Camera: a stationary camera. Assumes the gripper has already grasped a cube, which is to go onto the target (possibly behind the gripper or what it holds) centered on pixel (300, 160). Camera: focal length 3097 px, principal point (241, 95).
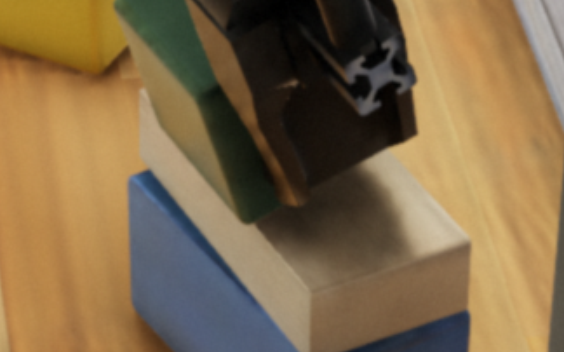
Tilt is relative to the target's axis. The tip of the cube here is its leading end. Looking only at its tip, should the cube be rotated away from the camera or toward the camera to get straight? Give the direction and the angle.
Toward the camera, 9°
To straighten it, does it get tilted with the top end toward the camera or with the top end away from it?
Top away
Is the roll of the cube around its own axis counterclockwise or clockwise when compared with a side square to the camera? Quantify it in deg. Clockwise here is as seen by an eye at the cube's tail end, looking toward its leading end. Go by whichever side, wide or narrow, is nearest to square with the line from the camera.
Counterclockwise, 15 degrees
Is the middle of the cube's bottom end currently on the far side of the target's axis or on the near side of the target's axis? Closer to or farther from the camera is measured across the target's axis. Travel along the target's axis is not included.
Near side
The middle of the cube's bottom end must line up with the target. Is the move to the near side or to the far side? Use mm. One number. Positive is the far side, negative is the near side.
2
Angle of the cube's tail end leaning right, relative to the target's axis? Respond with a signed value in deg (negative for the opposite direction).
-15
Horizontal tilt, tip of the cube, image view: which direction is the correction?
Left
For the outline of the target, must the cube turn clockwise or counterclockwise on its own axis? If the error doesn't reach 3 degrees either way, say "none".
none
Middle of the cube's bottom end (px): (279, 132)
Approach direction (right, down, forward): [-0.01, 0.81, 0.59]
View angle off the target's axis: 53 degrees
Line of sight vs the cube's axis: 46 degrees
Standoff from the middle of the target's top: 7 mm
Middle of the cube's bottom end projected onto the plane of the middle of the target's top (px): (278, 166)
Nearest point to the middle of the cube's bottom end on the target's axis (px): (300, 127)
